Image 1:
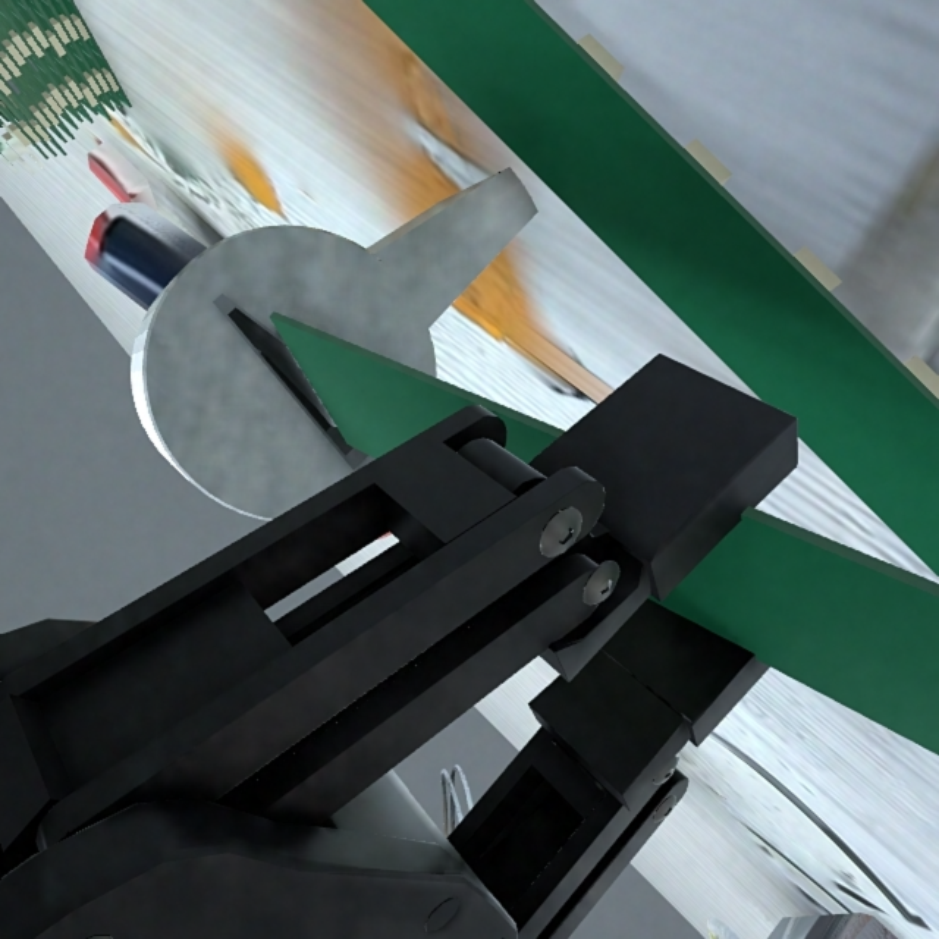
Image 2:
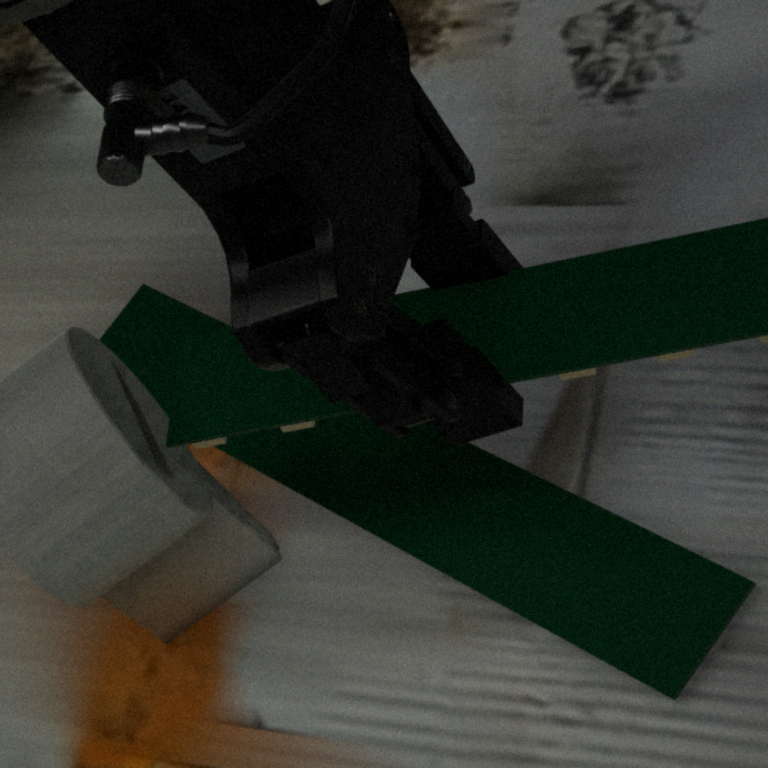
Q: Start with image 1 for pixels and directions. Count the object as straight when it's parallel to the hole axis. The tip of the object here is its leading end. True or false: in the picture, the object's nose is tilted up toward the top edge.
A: True
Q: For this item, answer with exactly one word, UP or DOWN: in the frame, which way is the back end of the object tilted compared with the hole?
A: DOWN
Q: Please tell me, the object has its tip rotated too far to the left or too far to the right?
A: Too far to the left.
